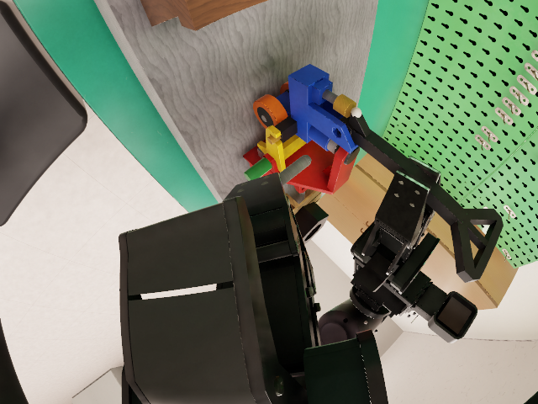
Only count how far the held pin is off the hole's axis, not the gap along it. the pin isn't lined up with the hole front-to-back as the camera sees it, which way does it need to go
back, away from the camera
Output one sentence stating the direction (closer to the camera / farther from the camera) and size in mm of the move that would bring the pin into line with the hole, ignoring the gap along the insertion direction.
Move it 8 mm farther from the camera.
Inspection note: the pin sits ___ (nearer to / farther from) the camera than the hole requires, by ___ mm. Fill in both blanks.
Nearer to, 8 mm
